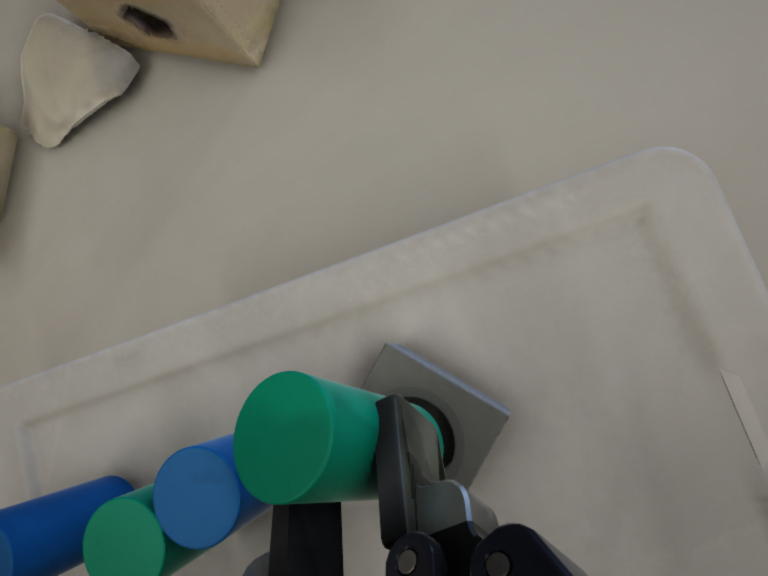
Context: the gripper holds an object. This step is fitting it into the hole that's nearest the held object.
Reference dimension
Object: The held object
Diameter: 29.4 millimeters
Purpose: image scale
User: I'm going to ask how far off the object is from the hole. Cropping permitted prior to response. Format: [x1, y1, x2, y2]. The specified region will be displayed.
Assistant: [250, 256, 570, 576]
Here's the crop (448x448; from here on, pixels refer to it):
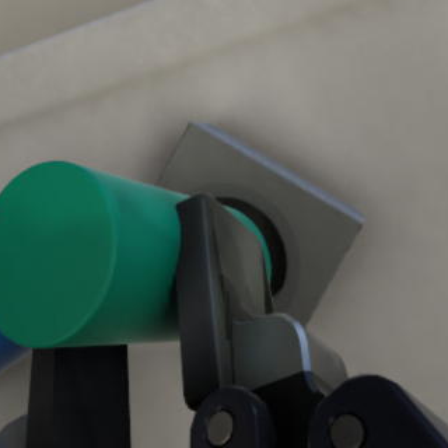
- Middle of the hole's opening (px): [223, 260]
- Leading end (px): [212, 270]
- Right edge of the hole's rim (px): [286, 263]
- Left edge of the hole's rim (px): [162, 258]
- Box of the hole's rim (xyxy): [162, 196, 286, 326]
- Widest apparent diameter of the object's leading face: 135 px
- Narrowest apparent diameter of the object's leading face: 113 px
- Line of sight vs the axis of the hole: 13.6°
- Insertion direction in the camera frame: [0.23, 0.13, 0.96]
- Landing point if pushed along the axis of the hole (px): [222, 262]
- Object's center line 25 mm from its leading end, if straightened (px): [187, 292]

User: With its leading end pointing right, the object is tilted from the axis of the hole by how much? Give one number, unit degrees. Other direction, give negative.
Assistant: 17.0

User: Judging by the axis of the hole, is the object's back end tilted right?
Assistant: No

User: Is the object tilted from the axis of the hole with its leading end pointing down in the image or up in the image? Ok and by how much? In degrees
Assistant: Down, 11.2°

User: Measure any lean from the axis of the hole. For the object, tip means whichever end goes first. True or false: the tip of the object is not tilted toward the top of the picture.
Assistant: True

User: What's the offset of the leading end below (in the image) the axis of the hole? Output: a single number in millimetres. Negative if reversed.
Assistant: 0.4
